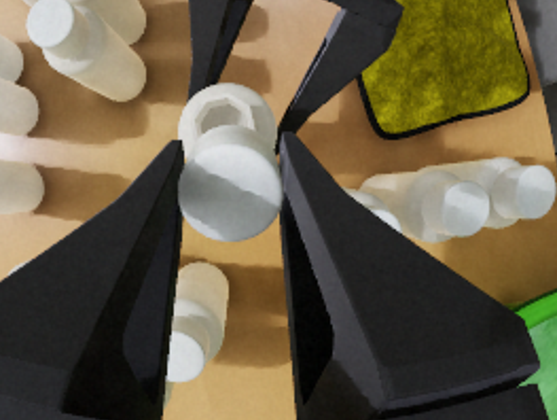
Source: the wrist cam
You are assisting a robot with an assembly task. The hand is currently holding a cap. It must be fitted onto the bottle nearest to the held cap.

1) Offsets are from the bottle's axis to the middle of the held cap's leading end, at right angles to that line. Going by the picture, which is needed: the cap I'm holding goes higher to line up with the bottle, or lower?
higher

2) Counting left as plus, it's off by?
-3 mm

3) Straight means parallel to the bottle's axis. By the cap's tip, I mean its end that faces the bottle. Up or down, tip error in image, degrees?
Up 16°

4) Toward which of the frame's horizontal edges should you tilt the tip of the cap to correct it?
Toward the bottom edge

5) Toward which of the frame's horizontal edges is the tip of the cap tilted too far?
Toward the top edge
